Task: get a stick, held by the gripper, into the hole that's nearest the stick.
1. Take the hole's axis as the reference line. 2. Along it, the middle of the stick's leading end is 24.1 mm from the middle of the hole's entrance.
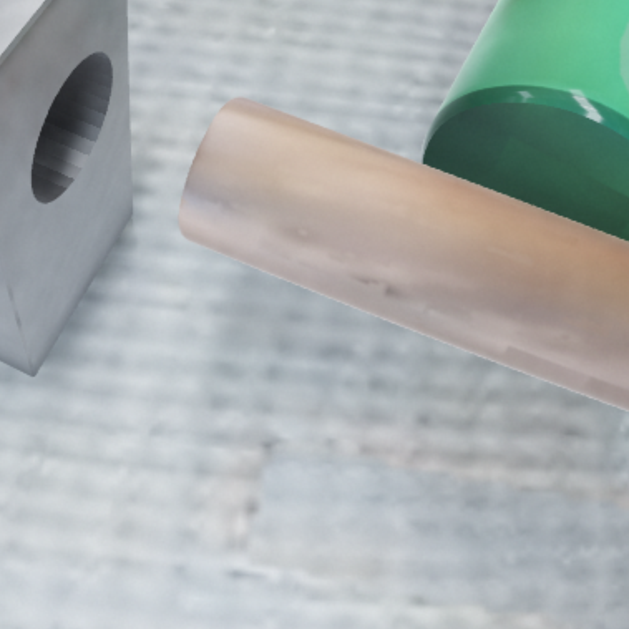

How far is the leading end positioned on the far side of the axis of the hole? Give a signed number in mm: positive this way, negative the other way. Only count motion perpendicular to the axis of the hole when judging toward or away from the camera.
11.5
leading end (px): (208, 165)
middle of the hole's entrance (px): (73, 128)
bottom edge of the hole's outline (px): (42, 204)
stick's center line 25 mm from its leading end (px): (328, 212)
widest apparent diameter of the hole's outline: 162 px
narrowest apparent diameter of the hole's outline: 55 px
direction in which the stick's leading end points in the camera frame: [-0.91, -0.35, 0.22]
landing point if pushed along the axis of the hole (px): (98, 120)
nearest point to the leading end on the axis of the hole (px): (189, 176)
